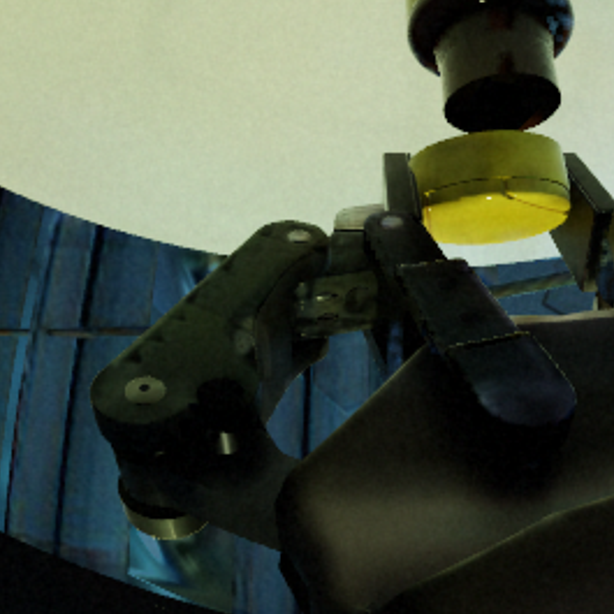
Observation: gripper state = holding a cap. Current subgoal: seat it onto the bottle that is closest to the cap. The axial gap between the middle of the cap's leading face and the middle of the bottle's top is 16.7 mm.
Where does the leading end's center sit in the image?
(485, 162)
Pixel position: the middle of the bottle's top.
(502, 106)
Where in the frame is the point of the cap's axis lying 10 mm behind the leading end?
(489, 199)
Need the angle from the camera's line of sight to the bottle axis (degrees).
59.3
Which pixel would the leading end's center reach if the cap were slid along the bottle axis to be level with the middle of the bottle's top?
(479, 106)
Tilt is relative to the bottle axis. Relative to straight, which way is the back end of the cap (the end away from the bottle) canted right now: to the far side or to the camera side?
Far side
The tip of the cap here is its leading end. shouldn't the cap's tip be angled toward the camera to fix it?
no
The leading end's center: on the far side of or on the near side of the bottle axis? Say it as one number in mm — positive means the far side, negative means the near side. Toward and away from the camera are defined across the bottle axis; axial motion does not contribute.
-1.8
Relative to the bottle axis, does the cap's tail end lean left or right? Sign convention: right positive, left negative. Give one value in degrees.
-0.8
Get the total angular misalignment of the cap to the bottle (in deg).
5.3
